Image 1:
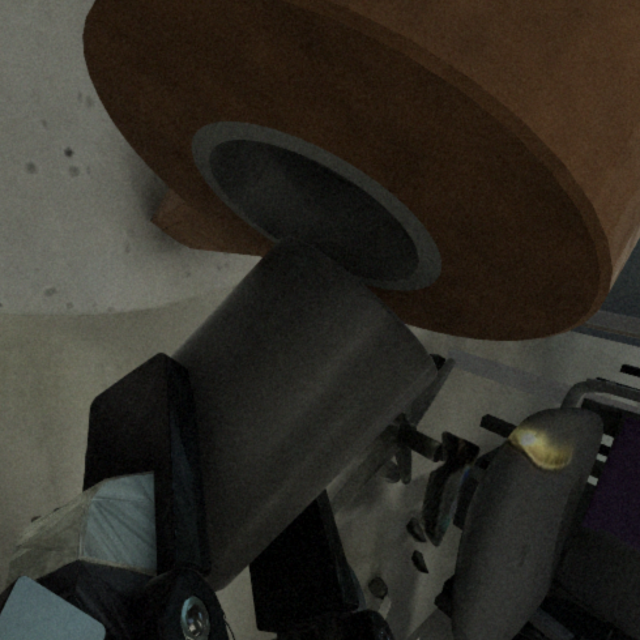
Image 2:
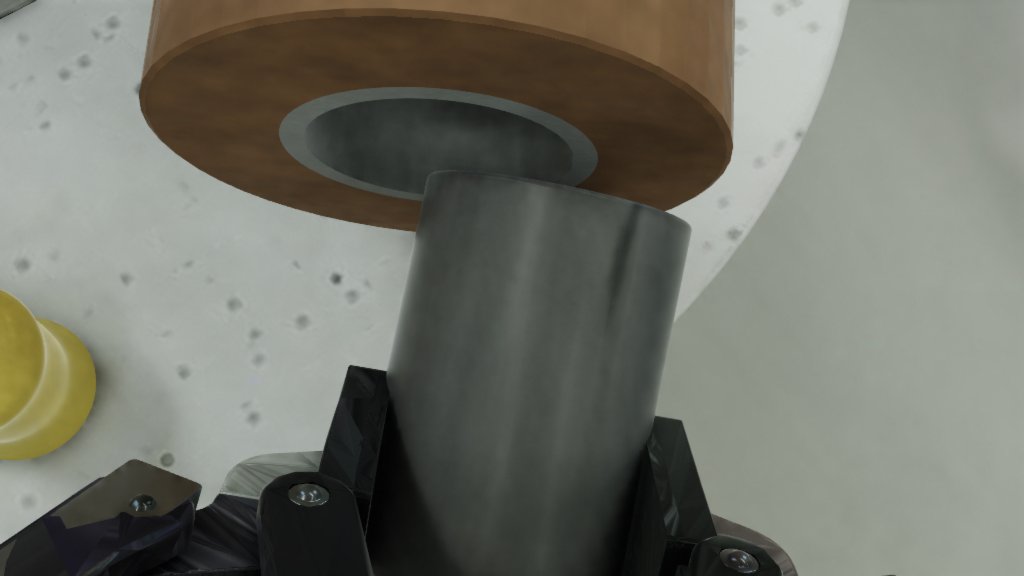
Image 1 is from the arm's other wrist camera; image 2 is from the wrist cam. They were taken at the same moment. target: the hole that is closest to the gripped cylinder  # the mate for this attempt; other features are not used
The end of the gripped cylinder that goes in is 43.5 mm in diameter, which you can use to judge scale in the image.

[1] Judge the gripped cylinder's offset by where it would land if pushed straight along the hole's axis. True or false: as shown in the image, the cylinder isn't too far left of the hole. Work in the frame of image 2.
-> True

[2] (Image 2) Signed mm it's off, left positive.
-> -20.2 mm

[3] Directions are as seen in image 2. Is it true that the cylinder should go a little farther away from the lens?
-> Yes

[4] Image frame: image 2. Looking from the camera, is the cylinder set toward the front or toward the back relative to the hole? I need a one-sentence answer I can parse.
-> It is set toward the front.

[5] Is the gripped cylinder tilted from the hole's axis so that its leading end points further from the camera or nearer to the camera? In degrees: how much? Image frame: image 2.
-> nearer, 13°

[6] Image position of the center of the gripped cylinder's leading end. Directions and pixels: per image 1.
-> (355, 306)

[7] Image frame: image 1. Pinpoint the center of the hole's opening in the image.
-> (308, 220)

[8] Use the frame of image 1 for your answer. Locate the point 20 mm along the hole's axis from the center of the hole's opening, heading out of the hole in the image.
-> (257, 308)

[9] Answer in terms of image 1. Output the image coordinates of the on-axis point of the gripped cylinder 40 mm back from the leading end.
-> (228, 438)

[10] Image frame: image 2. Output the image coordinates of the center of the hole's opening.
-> (439, 153)

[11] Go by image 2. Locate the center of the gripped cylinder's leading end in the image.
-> (559, 201)

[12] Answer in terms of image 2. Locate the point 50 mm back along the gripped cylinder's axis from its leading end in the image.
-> (498, 504)

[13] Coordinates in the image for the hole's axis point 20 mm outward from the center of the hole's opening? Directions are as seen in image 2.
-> (429, 269)

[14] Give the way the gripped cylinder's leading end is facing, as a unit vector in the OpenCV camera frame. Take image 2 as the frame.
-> [0.20, -0.98, 0.03]

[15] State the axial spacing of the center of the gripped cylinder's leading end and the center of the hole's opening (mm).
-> 7.7 mm

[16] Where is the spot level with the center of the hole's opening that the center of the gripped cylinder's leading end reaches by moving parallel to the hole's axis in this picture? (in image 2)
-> (562, 156)

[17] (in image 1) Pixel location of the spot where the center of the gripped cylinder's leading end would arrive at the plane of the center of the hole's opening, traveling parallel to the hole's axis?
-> (373, 275)

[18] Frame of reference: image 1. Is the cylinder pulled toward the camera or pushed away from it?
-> pushed

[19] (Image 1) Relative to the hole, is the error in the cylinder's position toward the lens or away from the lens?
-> Away from the lens

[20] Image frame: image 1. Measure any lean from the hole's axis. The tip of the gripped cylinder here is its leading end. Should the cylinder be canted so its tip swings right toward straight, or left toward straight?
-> Left

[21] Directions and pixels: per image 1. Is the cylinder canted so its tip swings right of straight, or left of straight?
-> Right

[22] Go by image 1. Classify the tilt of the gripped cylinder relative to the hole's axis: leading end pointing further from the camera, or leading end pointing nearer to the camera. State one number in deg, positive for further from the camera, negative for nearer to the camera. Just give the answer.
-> -4

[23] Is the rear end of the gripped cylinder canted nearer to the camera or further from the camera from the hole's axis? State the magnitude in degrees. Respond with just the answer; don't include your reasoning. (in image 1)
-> further, 4°
